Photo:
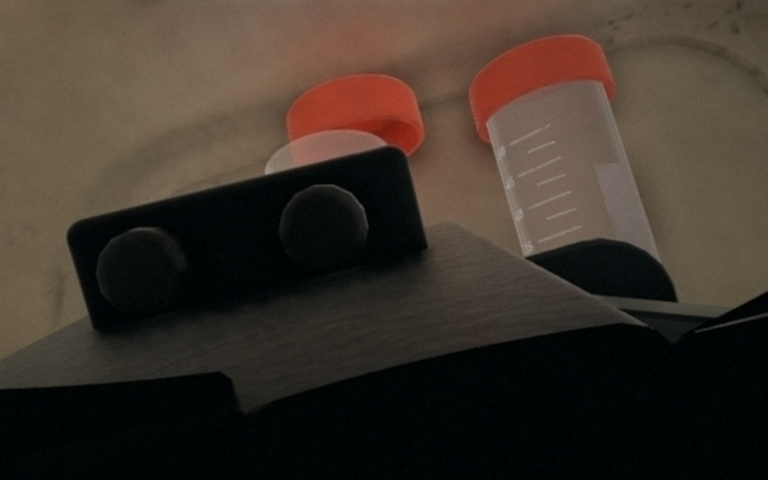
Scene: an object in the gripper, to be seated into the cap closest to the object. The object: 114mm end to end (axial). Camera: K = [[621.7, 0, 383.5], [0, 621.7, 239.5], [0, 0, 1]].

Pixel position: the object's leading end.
x=328, y=166
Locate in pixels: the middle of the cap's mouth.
x=359, y=149
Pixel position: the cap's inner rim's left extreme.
x=298, y=161
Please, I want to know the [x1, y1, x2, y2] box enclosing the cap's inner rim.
[298, 118, 419, 174]
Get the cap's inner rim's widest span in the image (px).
123 px
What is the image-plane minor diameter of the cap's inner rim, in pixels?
51 px
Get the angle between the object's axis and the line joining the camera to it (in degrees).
59.8°
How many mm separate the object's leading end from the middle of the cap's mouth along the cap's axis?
9 mm
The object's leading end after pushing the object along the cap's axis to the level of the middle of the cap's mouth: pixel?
x=322, y=133
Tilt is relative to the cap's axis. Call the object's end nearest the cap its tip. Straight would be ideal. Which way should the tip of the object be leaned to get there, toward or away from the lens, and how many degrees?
Toward the lens, 7.1°
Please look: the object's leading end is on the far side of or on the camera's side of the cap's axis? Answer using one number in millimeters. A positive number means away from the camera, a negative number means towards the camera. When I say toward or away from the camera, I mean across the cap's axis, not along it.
-13
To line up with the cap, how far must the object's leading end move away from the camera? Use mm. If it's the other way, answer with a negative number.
13
